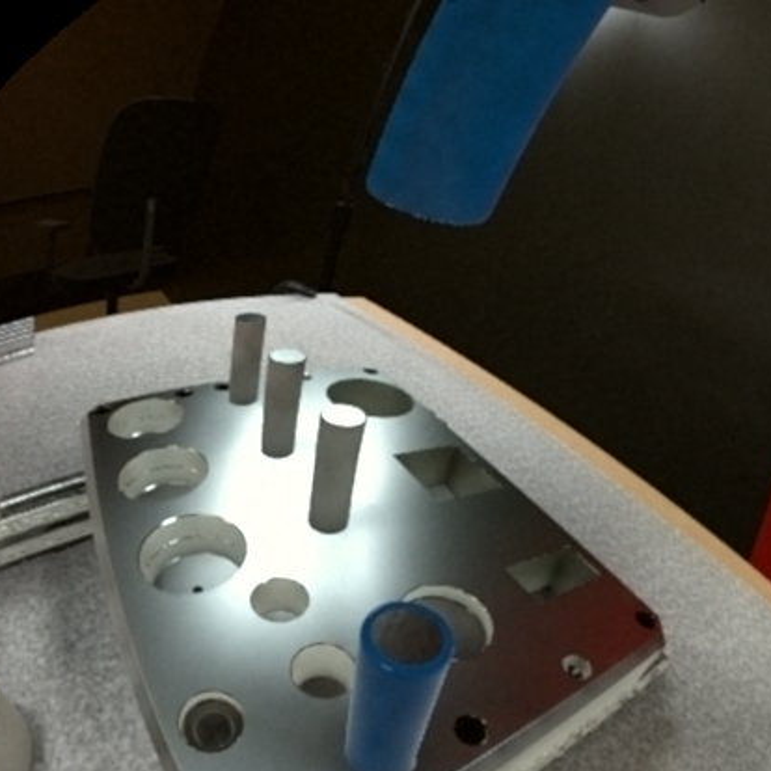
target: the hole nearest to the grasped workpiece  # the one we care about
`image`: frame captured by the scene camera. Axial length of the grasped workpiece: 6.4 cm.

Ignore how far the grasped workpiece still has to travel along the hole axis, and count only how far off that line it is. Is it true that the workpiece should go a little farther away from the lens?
Yes
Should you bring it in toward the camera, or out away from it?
Out away from it
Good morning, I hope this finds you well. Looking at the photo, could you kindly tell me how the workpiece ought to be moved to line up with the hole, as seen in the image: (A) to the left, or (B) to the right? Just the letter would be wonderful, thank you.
A
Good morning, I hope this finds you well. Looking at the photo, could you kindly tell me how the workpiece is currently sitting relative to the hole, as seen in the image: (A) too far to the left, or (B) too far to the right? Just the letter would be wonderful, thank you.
B
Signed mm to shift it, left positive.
3 mm
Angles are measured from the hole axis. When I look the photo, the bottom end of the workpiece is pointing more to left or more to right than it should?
left
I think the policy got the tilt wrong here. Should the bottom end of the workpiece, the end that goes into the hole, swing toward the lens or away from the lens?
toward
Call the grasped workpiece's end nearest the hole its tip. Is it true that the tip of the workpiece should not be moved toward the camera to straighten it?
No
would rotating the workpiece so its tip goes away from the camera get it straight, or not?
no
